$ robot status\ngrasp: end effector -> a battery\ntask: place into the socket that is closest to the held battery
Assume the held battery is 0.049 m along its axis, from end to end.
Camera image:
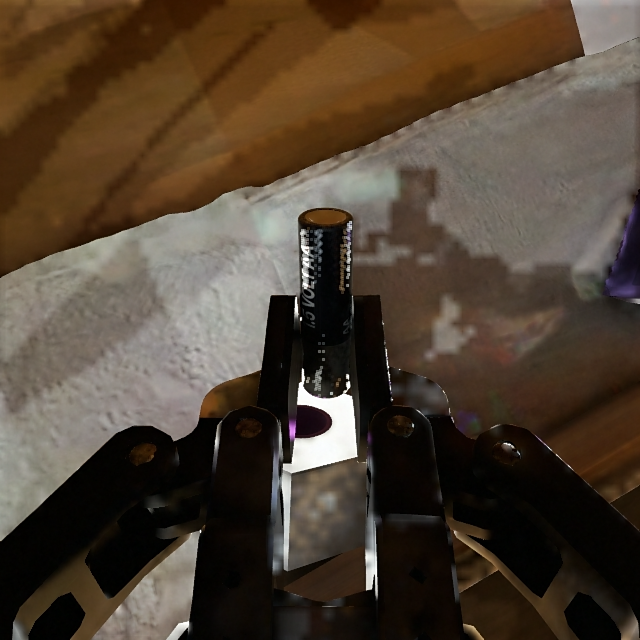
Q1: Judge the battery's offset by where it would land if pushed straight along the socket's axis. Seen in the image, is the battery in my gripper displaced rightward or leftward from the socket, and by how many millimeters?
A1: Rightward, 7 mm
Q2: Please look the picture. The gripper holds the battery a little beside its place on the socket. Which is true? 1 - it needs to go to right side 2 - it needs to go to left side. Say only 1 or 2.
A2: 2
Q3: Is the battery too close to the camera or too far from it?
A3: Too close
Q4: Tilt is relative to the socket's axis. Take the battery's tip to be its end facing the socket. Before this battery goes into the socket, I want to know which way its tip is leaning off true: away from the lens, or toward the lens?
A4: Away from the lens
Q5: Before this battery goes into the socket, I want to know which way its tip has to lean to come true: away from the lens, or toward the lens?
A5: Toward the lens
